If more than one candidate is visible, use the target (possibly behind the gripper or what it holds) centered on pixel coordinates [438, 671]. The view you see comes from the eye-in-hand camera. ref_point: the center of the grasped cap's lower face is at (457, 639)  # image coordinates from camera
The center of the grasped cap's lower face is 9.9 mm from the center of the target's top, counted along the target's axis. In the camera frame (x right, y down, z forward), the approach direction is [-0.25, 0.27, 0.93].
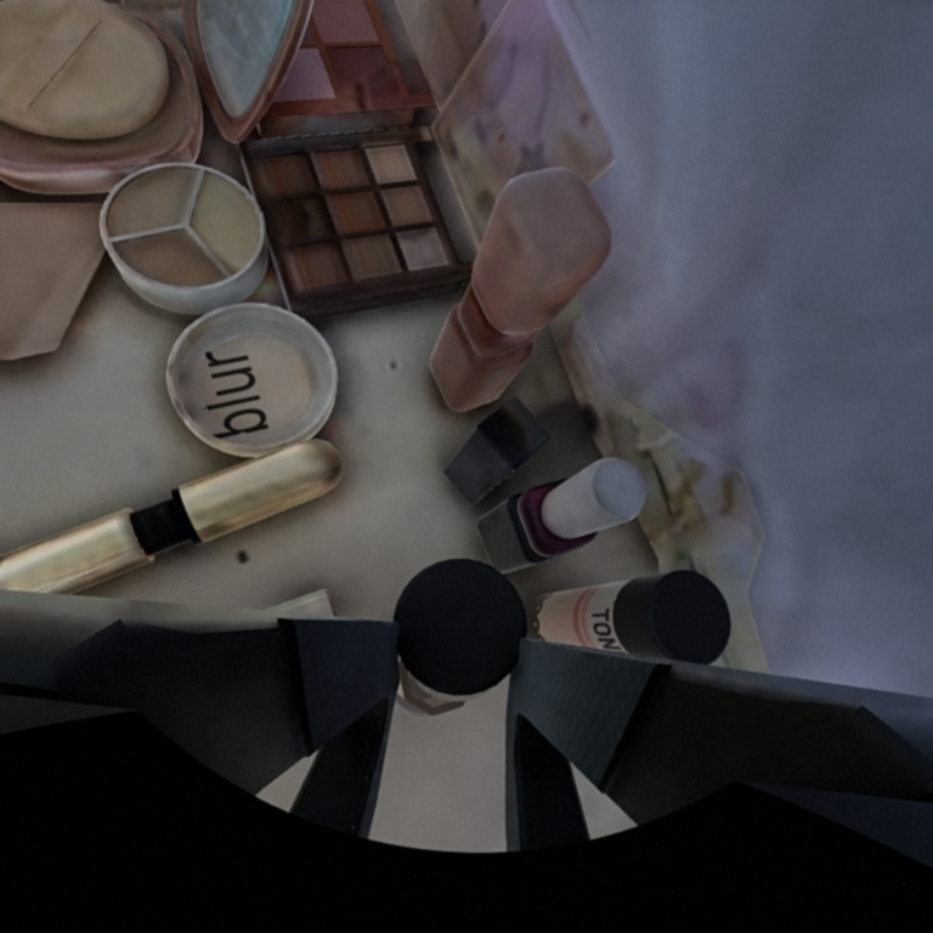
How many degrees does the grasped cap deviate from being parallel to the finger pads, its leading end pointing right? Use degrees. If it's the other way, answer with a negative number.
0
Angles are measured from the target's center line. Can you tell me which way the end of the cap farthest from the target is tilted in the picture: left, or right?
Left
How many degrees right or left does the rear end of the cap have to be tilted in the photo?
12° right.
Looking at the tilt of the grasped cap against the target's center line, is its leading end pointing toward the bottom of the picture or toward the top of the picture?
Down
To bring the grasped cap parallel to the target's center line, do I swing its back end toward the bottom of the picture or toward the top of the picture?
Down
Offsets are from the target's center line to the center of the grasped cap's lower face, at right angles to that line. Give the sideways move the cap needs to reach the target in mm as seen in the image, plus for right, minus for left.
-1 mm
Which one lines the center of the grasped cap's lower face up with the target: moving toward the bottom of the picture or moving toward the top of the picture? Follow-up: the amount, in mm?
Down, 6 mm
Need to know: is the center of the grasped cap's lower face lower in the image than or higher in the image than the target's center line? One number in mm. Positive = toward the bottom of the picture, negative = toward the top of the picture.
-6
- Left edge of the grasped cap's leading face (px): (399, 641)
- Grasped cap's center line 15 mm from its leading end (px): (460, 623)
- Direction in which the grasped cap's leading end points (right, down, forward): [-0.04, 0.43, 0.90]
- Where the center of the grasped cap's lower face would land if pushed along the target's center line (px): (445, 638)
